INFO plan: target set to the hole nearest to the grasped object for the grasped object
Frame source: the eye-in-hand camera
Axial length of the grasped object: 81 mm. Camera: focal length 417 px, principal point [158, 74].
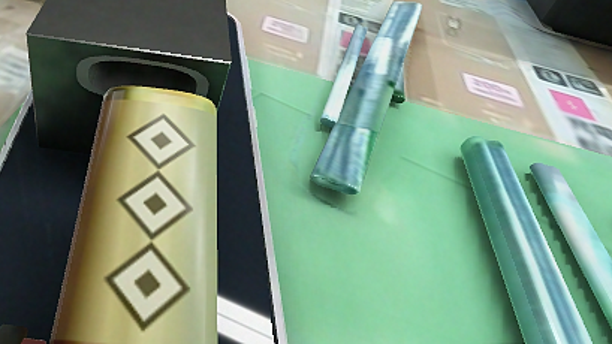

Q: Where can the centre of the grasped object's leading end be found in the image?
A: [160, 99]
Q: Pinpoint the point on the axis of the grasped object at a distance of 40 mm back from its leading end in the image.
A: [138, 305]
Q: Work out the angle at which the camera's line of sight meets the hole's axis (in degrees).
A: 40°
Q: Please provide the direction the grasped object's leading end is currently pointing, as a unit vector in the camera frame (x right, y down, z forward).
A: [0.09, -0.75, 0.65]
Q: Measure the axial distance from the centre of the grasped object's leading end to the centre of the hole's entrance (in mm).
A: 12.1 mm
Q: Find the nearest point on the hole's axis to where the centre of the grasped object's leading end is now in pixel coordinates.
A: [136, 115]
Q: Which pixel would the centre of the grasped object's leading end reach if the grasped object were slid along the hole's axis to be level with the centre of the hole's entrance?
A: [164, 65]
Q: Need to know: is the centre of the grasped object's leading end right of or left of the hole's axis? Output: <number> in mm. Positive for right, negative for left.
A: 4.8
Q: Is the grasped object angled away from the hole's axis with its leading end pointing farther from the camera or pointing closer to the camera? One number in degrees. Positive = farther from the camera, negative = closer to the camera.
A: -10
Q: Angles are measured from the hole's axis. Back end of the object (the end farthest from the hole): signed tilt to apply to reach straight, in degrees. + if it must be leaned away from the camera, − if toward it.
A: -10°
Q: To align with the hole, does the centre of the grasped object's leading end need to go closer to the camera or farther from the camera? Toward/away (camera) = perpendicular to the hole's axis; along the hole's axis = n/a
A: farther
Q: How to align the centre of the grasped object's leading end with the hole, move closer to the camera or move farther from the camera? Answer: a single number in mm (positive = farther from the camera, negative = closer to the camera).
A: 6.1
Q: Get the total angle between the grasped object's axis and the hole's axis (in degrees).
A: 10°
